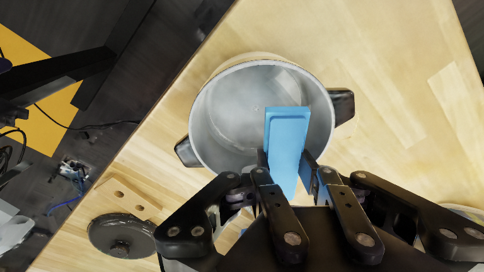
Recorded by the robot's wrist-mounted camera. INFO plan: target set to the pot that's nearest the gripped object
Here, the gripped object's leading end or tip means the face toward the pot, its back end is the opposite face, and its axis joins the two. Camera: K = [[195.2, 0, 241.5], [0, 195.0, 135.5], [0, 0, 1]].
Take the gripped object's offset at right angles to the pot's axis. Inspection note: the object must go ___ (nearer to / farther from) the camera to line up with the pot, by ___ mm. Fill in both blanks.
Nearer to, 21.5 mm
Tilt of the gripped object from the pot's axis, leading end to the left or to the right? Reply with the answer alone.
Right
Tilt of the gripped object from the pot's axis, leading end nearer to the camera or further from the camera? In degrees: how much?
Nearer, 1°
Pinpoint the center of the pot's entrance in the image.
(261, 136)
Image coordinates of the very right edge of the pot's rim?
(332, 117)
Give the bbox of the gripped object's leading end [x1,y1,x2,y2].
[261, 106, 307, 191]
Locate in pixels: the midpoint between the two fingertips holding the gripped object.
(281, 158)
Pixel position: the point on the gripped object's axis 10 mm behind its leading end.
(282, 163)
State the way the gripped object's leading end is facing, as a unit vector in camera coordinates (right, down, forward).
[0.02, -0.56, 0.83]
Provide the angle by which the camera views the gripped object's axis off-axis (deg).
41°
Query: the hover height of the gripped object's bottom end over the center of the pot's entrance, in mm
4.9 mm
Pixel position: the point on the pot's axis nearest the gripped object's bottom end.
(262, 139)
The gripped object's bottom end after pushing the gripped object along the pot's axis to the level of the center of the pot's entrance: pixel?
(279, 152)
